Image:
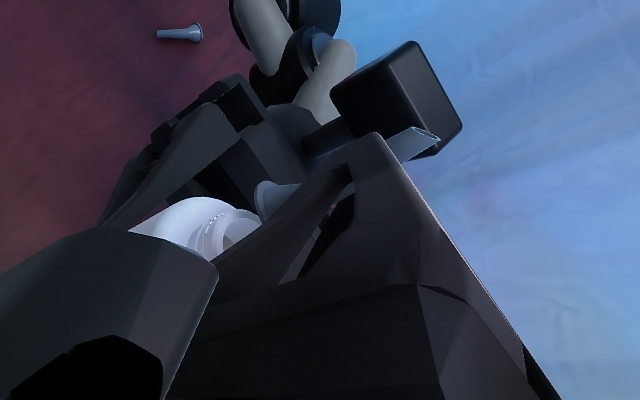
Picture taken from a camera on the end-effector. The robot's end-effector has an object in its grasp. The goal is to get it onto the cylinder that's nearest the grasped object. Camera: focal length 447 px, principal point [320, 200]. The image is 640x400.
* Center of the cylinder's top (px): [249, 249]
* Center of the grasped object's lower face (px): [279, 216]
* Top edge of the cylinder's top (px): [232, 209]
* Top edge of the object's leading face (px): [261, 182]
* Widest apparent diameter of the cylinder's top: 87 px
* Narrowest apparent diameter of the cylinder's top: 64 px
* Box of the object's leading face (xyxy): [254, 182, 303, 251]
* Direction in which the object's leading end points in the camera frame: [-0.81, 0.46, 0.36]
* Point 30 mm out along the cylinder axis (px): [328, 217]
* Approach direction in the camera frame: [-0.74, 0.33, 0.58]
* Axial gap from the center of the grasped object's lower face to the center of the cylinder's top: 0.85 cm
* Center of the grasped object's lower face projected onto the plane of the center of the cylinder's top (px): [260, 225]
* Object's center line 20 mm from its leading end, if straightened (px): [332, 193]

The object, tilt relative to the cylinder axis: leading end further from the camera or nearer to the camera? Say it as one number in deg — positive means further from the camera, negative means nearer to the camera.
-14

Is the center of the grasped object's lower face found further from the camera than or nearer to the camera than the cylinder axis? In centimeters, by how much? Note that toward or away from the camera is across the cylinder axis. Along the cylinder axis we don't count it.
0.79 cm further

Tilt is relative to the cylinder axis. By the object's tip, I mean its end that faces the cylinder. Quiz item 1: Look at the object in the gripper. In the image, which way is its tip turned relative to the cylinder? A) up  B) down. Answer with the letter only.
B

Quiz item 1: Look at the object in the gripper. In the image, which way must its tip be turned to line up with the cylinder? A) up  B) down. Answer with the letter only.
A
